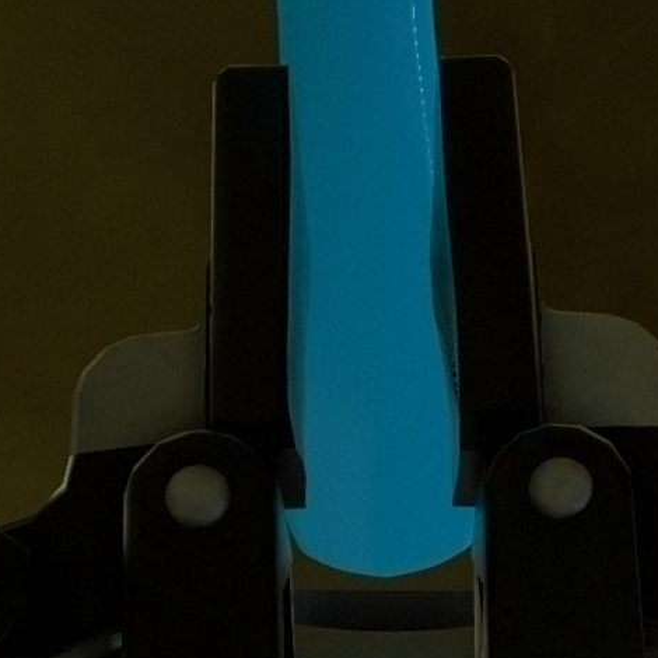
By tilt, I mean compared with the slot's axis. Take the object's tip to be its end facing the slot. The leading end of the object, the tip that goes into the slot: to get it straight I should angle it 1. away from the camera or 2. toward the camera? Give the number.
2
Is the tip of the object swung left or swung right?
It's swung right.
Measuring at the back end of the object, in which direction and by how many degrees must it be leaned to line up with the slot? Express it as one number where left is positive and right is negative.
-3.2°
